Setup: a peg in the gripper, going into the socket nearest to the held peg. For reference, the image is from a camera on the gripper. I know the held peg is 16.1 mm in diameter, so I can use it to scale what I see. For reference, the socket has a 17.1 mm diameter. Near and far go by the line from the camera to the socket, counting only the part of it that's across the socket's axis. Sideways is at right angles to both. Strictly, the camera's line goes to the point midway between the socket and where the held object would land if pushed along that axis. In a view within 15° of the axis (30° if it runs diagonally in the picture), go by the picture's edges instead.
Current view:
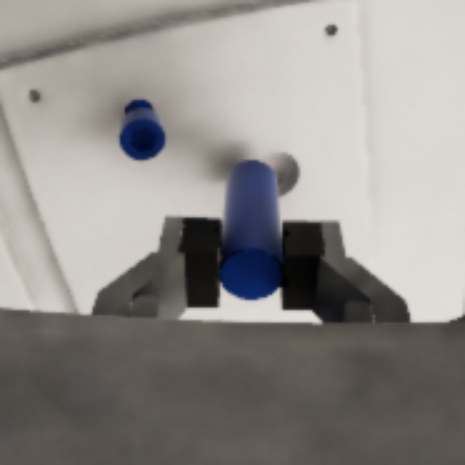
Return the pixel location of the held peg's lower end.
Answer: [251, 182]

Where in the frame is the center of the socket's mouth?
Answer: [274, 175]

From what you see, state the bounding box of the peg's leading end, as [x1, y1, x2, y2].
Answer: [226, 159, 277, 204]

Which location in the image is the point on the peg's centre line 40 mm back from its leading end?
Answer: [251, 255]

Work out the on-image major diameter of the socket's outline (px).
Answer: 53 px

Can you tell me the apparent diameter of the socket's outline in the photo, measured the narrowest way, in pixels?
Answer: 44 px

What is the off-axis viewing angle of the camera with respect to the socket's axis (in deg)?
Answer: 32.5°

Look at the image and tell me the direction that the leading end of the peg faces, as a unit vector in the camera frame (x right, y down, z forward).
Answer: [-0.03, -0.46, 0.89]

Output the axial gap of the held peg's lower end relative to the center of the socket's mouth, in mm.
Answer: 7 mm

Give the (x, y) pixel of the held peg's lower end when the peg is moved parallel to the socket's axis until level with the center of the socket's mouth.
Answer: [247, 171]

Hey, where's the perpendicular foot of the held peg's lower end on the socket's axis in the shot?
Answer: [279, 186]

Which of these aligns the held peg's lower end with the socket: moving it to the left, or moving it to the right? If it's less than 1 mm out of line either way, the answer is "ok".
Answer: right

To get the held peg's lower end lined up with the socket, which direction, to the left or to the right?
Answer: right

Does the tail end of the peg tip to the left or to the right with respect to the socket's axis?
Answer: left

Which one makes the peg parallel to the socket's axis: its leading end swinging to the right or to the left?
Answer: left

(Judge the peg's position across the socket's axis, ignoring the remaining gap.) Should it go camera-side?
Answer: No.

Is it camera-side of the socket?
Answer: Yes.

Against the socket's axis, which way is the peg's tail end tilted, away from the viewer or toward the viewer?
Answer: toward

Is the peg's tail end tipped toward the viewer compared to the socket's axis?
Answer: yes
